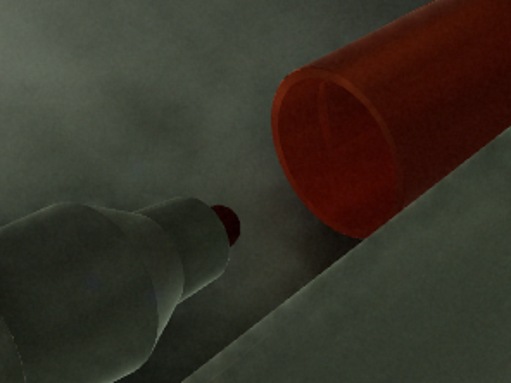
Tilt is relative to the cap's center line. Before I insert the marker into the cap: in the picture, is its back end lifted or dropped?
Lifted
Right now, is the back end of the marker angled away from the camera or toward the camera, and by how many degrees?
Toward the camera, 8 degrees
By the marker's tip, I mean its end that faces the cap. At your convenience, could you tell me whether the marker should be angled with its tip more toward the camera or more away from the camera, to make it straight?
Toward
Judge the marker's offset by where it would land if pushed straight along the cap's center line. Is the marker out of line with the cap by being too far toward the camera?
Yes
